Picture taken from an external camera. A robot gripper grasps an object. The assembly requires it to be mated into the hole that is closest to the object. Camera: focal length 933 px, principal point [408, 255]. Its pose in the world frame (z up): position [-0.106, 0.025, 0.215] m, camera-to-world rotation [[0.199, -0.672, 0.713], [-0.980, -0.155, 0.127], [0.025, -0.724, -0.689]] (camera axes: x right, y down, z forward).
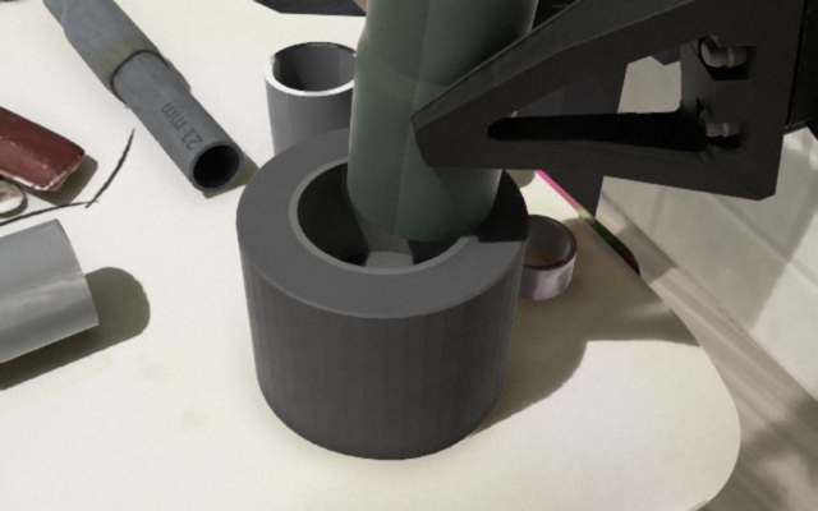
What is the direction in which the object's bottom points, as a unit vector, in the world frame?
[0.11, 0.10, -0.99]
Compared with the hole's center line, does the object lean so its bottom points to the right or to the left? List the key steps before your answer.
Bottom at [421, 186]
50 mm back along its center line: [446, 31]
If it were straight, that would be at [428, 13]
The difference has a component of 17.0 px to the right
At about 4.49 px/mm, that's 17.0 / 4.49 = 3.8 mm
Its rear end leans asin(3.8 / 50) = 4° that way, so its bottom points to the left
So: left
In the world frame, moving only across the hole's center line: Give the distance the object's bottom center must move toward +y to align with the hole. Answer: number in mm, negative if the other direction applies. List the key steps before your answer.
Move to the right ≈ -9.8 mm, along [0.19, -0.98, 0.00]
Move further from the camera ≈ -6.5 mm, along [0.98, 0.19, 0.00]
y: -9.8 × -0.98 + -6.5 × 0.19 = 8.4 mm
So: 8.4
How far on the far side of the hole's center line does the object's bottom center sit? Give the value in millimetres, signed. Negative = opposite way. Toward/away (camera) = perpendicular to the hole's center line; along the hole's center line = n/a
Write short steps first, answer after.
Bottom at [421, 186], hole at [382, 209]
Gap along the axis ≈ 2.7 mm
Pushed straight in, it lands at [420, 194]
Its miss has a component of 16.2 px further from the camera
Scale that way ≈ 2.48 px/mm
Offset = 16.2 / 2.48 = 6.5 mm
So: 6.5
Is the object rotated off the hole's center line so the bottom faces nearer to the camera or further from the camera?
further
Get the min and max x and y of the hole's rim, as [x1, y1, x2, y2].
[297, 157, 468, 267]
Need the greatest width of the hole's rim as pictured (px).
172
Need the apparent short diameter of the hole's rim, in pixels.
110
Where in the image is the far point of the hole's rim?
[385, 156]
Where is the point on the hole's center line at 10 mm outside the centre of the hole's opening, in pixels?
[383, 179]
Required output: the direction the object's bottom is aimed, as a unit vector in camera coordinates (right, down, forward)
[-0.10, 0.63, 0.77]
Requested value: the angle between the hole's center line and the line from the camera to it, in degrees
49
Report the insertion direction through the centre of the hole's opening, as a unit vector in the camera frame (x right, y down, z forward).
[-0.03, 0.72, 0.69]
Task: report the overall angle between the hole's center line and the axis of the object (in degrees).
9
